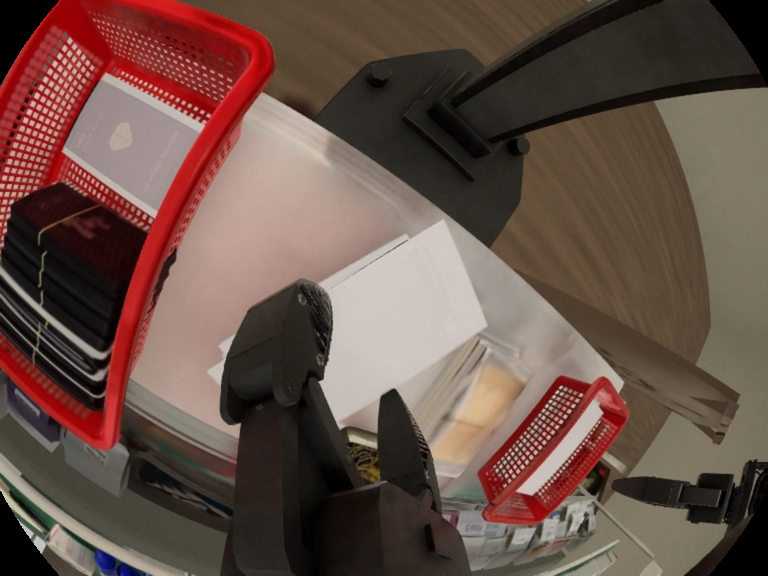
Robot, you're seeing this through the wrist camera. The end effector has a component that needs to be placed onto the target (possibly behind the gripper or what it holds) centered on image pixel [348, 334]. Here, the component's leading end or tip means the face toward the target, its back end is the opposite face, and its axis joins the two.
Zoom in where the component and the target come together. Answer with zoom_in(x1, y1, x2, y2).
zoom_in(70, 90, 510, 530)
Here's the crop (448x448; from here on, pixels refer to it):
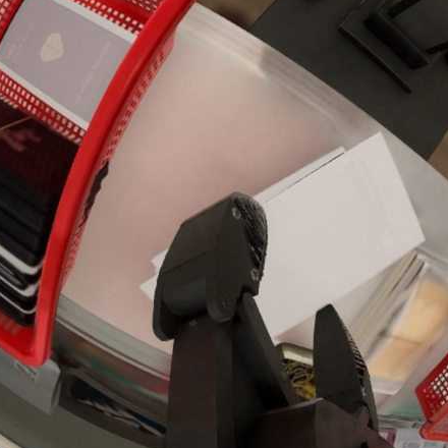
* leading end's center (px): [290, 265]
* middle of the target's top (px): [283, 248]
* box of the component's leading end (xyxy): [139, 131, 424, 362]
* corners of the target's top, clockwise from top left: [170, 266], [347, 149], [389, 228], [229, 332]
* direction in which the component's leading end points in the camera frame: [-0.28, -0.33, 0.90]
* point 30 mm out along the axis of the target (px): [289, 265]
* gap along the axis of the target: 41.0 mm
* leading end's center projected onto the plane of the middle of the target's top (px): [281, 242]
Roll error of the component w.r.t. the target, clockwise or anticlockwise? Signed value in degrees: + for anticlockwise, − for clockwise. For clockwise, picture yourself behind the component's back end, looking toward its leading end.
0
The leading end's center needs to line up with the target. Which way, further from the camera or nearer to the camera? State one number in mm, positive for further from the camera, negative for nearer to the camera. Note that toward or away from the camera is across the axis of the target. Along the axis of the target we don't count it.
4.9
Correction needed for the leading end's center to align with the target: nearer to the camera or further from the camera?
further
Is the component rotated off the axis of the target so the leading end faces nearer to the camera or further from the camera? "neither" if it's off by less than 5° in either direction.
nearer
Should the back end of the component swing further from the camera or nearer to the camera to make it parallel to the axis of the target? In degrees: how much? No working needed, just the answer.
7° nearer
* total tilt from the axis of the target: 7°
